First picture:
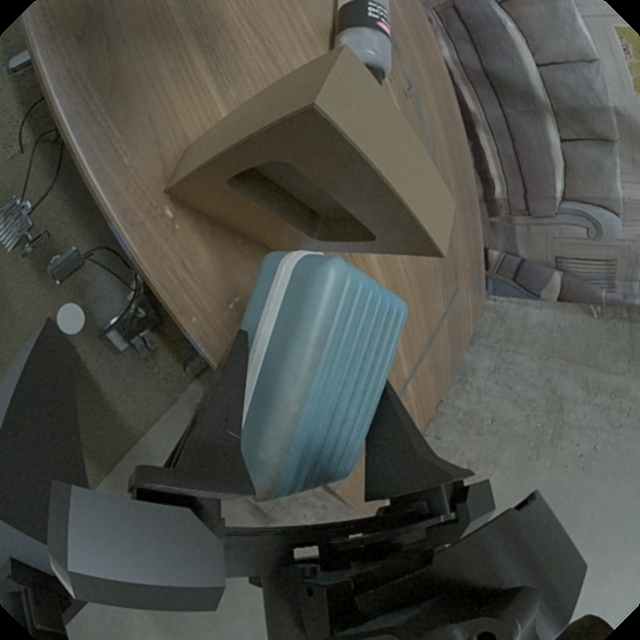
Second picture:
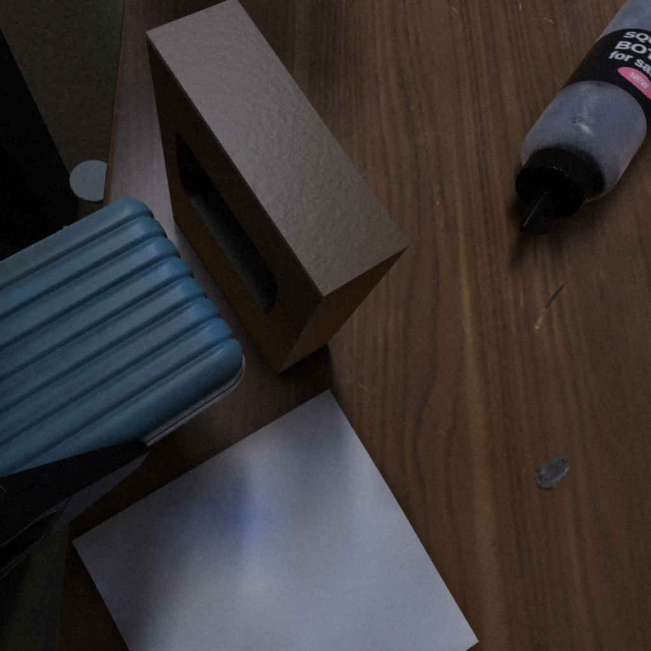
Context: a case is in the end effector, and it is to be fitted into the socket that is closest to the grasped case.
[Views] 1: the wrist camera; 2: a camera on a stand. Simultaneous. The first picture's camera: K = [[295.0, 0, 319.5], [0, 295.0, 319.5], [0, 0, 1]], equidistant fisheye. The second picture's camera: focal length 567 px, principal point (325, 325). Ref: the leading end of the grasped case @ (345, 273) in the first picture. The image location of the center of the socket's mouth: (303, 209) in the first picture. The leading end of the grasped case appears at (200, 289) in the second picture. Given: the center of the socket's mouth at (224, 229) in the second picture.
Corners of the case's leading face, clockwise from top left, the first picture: (276, 246), (336, 250), (404, 297), (351, 287)
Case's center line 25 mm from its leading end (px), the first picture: (330, 320)
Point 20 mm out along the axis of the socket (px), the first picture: (291, 244)
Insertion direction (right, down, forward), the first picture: [0.29, -0.95, 0.07]
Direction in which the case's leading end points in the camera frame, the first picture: [0.31, -0.95, 0.03]
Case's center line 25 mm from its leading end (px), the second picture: (140, 324)
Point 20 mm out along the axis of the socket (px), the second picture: (182, 251)
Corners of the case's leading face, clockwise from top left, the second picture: (147, 198), (249, 350), (246, 367), (160, 239)
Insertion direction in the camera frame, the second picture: [0.81, -0.50, 0.30]
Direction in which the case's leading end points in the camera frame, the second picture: [0.81, -0.53, 0.26]
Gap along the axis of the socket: 25.2 mm
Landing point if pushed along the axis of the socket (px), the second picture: (257, 257)
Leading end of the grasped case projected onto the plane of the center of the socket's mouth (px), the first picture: (358, 229)

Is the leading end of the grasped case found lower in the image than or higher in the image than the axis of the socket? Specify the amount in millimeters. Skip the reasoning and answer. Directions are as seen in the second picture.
16.2 mm lower

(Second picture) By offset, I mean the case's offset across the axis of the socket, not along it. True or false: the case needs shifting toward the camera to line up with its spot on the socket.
False

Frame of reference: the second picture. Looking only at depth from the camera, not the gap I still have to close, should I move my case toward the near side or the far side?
Toward the far side.

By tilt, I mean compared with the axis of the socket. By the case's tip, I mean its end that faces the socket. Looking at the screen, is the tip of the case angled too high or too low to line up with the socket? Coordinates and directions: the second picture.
Too high

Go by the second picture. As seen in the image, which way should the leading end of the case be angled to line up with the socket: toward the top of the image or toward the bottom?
bottom

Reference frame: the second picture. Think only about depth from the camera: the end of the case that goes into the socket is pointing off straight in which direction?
Toward the camera

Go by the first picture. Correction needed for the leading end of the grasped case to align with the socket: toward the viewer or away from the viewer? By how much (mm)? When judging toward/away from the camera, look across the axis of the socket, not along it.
2.3 mm toward

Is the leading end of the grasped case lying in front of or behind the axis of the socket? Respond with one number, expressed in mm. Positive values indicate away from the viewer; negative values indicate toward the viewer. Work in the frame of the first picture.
2.3
